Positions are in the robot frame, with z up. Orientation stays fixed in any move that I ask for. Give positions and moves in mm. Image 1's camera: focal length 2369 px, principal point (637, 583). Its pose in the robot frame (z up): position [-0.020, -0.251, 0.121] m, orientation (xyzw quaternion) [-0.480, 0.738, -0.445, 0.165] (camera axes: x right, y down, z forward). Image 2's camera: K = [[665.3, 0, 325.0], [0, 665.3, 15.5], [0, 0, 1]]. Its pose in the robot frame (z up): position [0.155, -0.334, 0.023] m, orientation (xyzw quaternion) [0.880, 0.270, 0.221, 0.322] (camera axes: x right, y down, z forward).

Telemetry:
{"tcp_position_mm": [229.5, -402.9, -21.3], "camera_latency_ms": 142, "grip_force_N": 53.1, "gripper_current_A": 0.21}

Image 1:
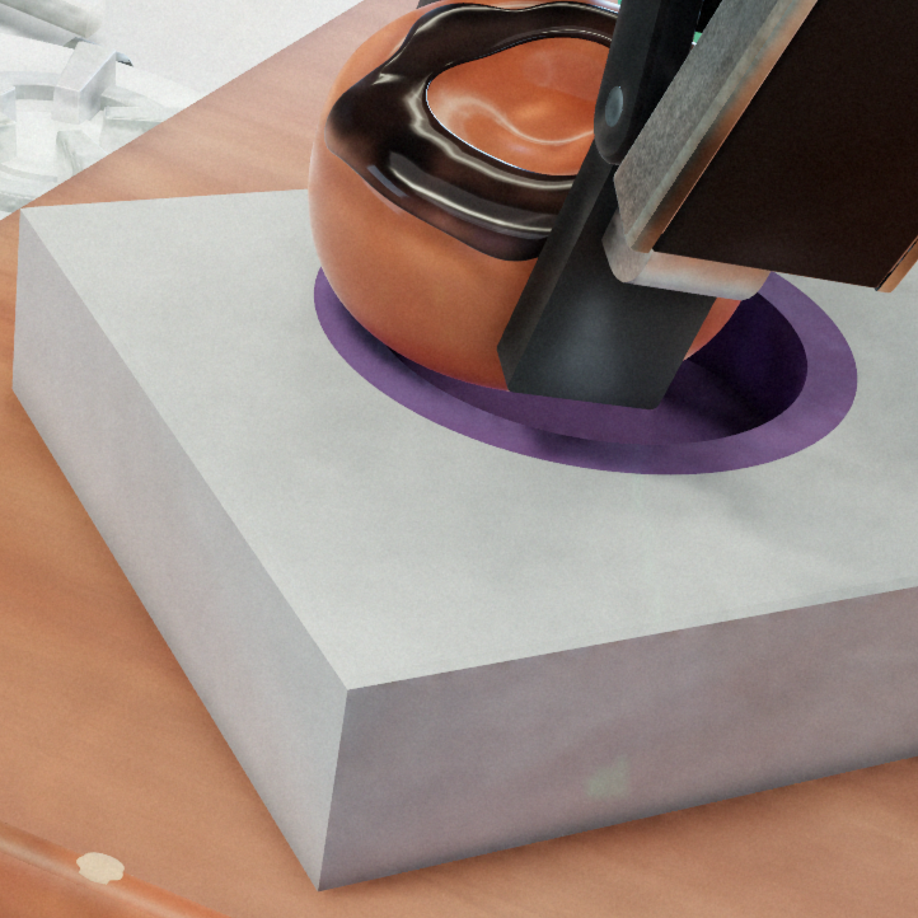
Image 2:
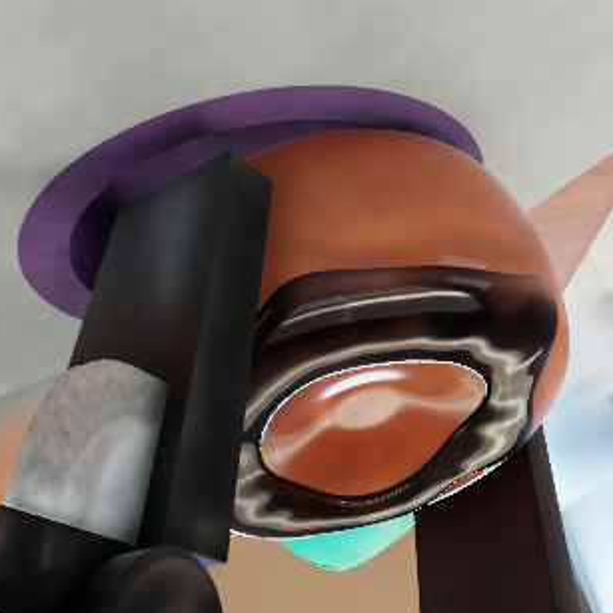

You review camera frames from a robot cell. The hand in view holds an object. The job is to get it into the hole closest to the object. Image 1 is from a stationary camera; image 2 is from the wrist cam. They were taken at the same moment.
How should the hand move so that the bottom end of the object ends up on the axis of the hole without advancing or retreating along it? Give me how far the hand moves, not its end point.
[-6.5, -7.2, 0.0]
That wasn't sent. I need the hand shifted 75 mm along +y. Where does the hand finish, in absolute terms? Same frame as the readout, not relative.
[229.5, -327.9, -21.3]
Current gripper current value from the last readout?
0.21 A
